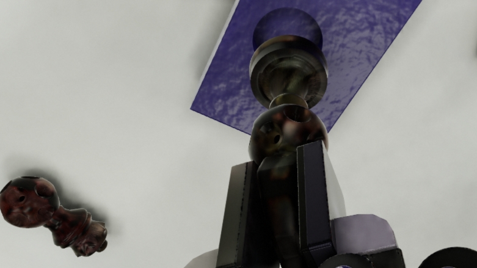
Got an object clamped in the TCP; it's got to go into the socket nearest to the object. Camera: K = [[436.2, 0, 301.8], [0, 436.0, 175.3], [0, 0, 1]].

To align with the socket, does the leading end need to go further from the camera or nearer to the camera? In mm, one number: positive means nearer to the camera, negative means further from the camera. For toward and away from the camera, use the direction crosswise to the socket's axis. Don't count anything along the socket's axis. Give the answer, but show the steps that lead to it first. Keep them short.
Leading end at (288, 70), socket at (287, 43)
Gap along the axis ≈ 31.2 mm
Pushed straight in, it lands at (287, 38)
Its miss has a component of 4.3 px nearer to the camera
Scale that way ≈ 2.19 px/mm
Offset = 4.3 / 2.19 = 2.0 mm
So: -2.0
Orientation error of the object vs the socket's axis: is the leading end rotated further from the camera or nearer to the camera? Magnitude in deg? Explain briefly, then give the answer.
If it were straight, the object would be seen about 26° from end-on
It's seen about 31° from end-on
Its back end leans 31 - 26 = 5° further from the camera, so its leading end points nearer to the camera
So: 5° nearer
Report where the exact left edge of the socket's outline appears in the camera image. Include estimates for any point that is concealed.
(252, 43)
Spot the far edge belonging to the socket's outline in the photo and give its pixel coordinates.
(288, 75)
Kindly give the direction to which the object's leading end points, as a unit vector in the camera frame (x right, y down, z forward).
[-0.03, -0.70, 0.71]
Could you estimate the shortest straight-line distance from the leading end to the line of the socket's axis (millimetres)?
2.0
